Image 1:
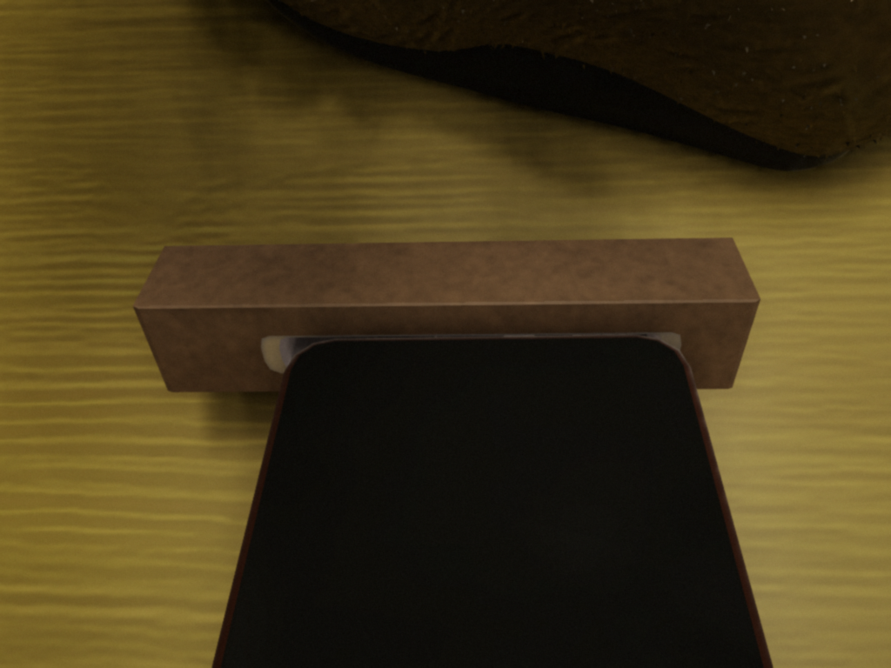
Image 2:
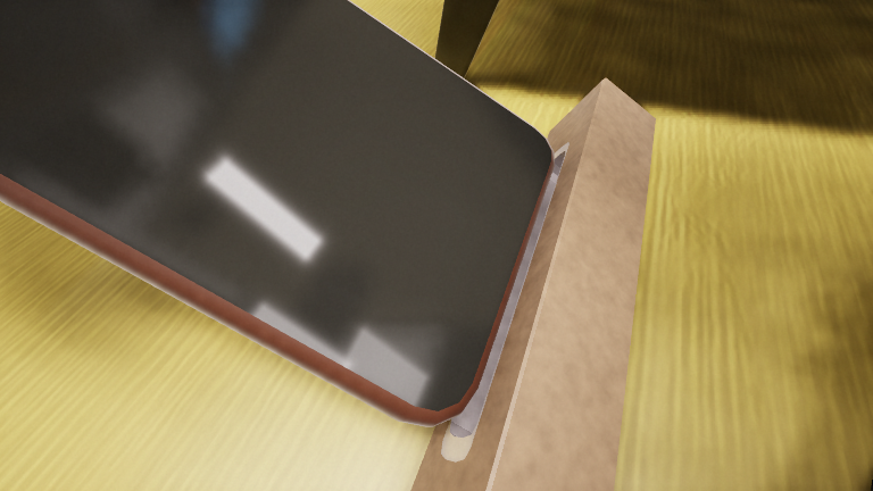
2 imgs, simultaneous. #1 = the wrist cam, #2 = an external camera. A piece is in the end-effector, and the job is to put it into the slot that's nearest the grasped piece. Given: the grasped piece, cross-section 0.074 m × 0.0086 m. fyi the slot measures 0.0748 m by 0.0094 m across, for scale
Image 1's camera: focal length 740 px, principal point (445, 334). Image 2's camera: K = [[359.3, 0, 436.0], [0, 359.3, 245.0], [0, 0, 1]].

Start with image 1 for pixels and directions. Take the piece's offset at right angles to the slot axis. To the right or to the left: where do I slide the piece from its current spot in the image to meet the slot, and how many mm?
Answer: To the left, 3.0 mm

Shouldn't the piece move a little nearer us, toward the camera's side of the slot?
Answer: No

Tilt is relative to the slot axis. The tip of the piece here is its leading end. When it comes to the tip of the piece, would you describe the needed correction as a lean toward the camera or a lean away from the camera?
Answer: Away

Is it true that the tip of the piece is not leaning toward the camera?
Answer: No
